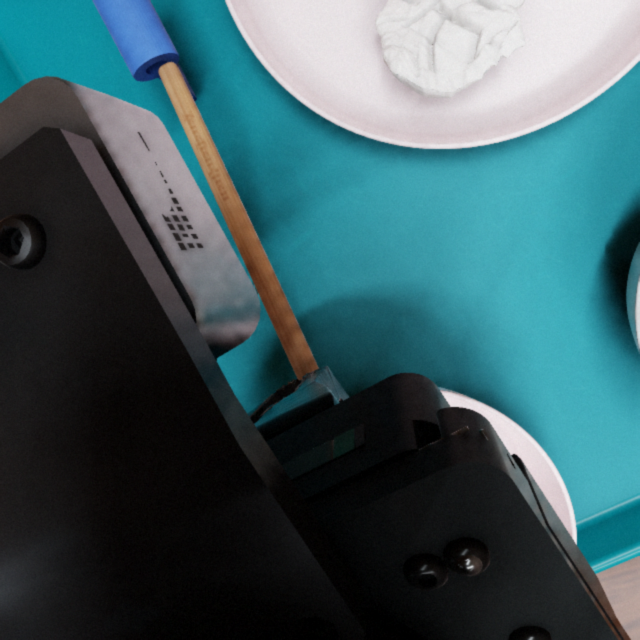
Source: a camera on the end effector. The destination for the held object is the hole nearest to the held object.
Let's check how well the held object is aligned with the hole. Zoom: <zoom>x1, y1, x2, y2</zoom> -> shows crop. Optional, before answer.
<zoom>100, 10, 240, 150</zoom>
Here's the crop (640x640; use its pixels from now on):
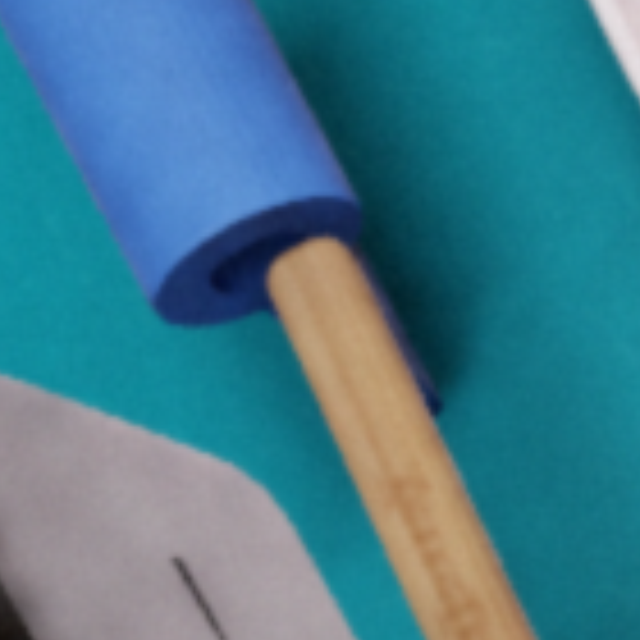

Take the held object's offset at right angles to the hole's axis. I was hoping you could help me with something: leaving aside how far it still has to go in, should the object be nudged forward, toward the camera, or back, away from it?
back

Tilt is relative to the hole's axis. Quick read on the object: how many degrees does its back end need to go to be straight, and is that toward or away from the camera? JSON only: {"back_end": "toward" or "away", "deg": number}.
{"back_end": "away", "deg": 18}

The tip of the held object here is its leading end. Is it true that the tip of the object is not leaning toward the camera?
Yes

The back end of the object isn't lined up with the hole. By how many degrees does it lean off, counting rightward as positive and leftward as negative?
-3°

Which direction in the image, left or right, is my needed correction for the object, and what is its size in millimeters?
Left, 3.2 mm

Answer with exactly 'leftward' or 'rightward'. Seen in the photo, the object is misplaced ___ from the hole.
rightward

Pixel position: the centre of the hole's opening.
(259, 263)

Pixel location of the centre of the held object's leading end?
(309, 266)

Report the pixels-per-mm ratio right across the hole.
12.9

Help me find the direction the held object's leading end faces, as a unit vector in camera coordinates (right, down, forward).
[-0.42, -0.88, 0.24]

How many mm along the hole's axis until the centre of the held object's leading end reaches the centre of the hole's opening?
3.4 mm

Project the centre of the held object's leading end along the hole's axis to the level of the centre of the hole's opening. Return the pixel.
(287, 226)

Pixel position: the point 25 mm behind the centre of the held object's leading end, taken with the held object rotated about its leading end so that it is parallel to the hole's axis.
(465, 563)
